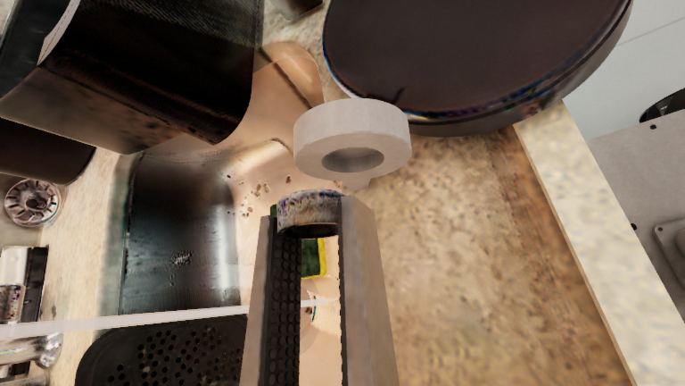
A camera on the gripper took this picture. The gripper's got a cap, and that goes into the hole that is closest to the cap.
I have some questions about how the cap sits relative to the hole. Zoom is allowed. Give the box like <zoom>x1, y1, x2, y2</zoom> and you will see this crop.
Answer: <zoom>130, 0, 450, 320</zoom>
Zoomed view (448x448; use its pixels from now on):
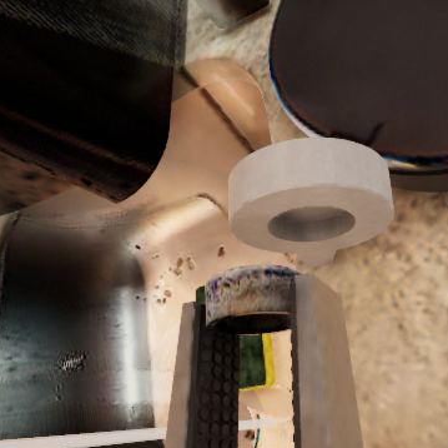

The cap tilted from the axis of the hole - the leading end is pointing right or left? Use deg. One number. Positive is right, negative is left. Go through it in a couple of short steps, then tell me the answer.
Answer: Leading end at (255, 279)
10 mm back along its center line: (257, 312)
If it were straight, that would be at (256, 312)
The difference has a component of 1.2 px right
At about 3.45 px/mm, that's 1.2 / 3.45 = 0.3 mm
Its tail end leans asin(0.3 / 10) = 2° that way, so its leading end points left
So: -2

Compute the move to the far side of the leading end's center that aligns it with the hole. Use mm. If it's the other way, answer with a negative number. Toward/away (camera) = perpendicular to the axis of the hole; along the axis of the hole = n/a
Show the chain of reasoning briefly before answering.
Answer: Leading end at (255, 279), hole at (311, 225)
Gap along the axis ≈ 23.0 mm
Pushed straight in, it lands at (253, 208)
Its miss has a component of 19.8 px to the near side
Scale that way ≈ 1.28 px/mm
Offset = 19.8 / 1.28 = 15.5 mm
So: 15.5

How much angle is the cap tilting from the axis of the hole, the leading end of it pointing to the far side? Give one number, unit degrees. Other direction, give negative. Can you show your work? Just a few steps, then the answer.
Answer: If it were straight, the cap would be seen about 73° from end-on
It's seen about 74° from end-on
Its tail end leans 74 - 73 = 1° to the far side, so its leading end points to the near side
So: -1

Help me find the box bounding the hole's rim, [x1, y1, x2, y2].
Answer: [267, 206, 355, 241]

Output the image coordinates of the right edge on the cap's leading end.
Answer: (305, 274)

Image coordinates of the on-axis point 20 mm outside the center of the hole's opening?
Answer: (315, 280)

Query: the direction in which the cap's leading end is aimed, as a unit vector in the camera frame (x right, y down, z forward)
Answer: [-0.09, -0.95, 0.29]
